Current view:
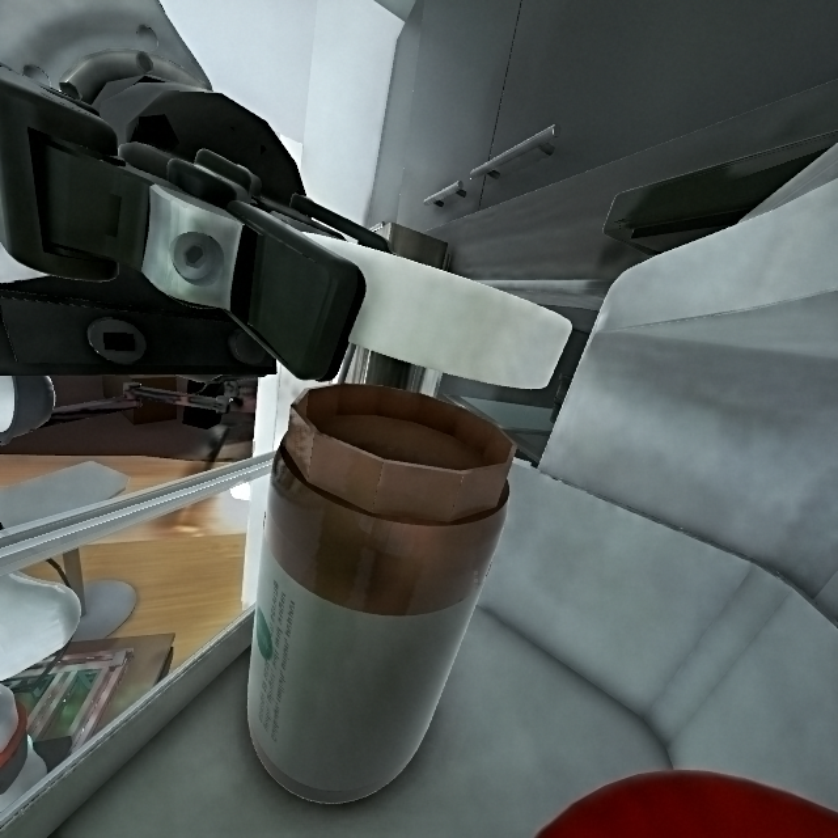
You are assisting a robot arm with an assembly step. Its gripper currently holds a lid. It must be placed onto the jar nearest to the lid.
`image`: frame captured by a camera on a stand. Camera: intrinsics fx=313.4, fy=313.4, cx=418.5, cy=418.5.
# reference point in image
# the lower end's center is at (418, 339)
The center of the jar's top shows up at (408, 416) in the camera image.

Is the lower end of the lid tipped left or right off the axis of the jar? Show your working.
Lower end at (418, 339)
10 mm back along its center line: (429, 303)
If it were straight, that would be at (427, 303)
The difference has a component of 2.1 px right
At about 3.63 px/mm, that's 2.1 / 3.63 = 0.6 mm
Its upper end leans asin(0.6 / 10) = 3° that way, so its lower end points left
Answer: left
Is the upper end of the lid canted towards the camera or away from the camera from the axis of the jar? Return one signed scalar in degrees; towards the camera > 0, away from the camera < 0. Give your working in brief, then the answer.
If it were straight, the lid would be seen about 86° from end-on
It's seen about 83° from end-on
Its upper end leans 86 - 83 = 3° towards the camera, so its lower end points away from the camera
Answer: +3
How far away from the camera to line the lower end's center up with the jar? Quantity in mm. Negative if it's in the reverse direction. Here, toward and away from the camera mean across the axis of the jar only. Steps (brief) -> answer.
Lower end at (418, 339), jar at (408, 416)
Gap along the axis ≈ 22.7 mm
Pushed straight on, it lands at (401, 413)
Its miss has a component of 1.3 px away from the camera
Scale that way ≈ 0.99 px/mm
Offset = 1.3 / 0.99 = 1.3 mm
Answer: -1.3
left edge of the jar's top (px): (300, 390)
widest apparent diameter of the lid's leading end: 280 px
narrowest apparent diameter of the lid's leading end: 37 px
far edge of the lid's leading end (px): (422, 328)
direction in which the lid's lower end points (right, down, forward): [-0.29, 0.89, 0.35]
